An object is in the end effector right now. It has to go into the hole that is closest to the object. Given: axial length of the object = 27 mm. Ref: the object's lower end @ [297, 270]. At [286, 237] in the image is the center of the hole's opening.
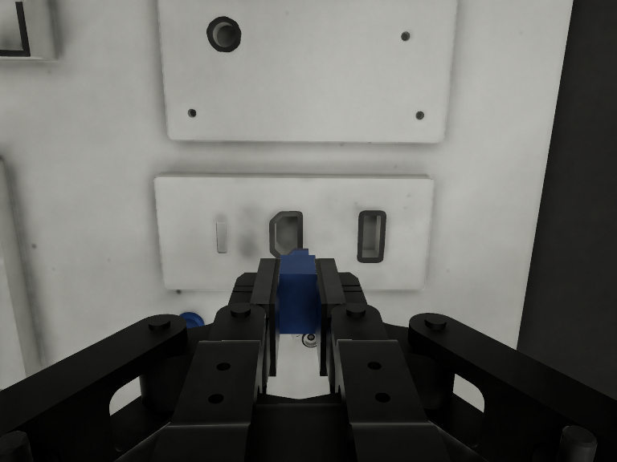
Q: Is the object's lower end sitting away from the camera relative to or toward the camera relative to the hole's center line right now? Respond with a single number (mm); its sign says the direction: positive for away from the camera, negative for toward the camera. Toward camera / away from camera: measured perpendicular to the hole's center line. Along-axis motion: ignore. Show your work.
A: Leading end at [297, 270], hole at [286, 237]
Gap along the axis ≈ 31.1 mm
Pushed straight in, it lands at [297, 243]
Its miss has a component of 5.7 px away from the camera
Scale that way ≈ 2.2 px/mm
Offset = 5.7 / 2.2 = 2.6 mm
Answer: 2.6

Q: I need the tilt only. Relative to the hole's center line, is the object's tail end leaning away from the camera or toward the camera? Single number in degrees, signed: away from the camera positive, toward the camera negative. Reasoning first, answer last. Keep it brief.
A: If it were straight, the object would be seen about 22° from end-on
It's seen about 23° from end-on
Its tail end leans 23 - 22 = 1° away from the camera, so its leading end points toward the camera
Answer: 1

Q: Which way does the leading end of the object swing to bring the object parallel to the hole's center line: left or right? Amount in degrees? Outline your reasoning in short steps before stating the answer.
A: Leading end at [297, 270]
20 mm back along its center line: [297, 295]
If it were straight, that would be at [297, 293]
The difference has a component of 0.5 px right
At about 3.07 px/mm, that's 0.5 / 3.07 = 0.2 mm
Its tail end leans asin(0.2 / 20) = 1° that way, so its leading end points left
Answer: right, 1°
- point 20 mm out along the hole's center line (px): [284, 252]
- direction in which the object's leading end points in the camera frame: [-0.02, -0.32, 0.95]
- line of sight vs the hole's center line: 18°
